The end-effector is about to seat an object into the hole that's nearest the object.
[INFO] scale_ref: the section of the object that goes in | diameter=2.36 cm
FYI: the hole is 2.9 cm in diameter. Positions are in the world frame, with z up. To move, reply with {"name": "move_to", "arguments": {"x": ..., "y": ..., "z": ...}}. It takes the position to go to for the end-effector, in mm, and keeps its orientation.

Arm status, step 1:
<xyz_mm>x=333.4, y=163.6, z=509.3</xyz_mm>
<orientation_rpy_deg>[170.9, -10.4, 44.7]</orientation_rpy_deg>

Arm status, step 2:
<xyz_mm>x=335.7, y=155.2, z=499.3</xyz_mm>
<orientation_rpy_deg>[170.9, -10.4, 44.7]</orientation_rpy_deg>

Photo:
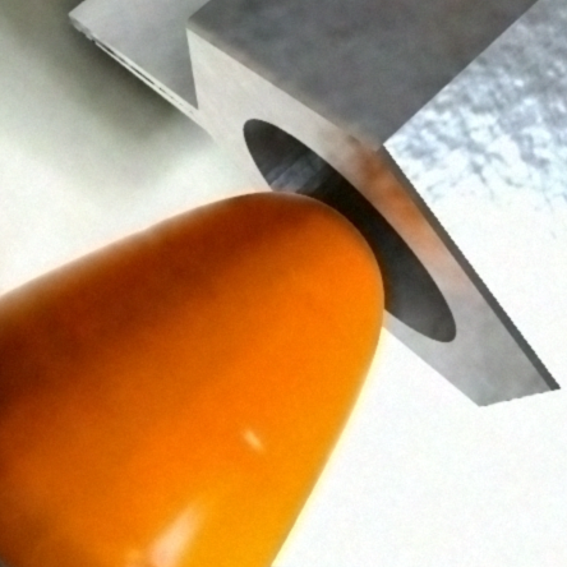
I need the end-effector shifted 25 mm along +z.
{"name": "move_to", "arguments": {"x": 335.7, "y": 155.2, "z": 524.3}}
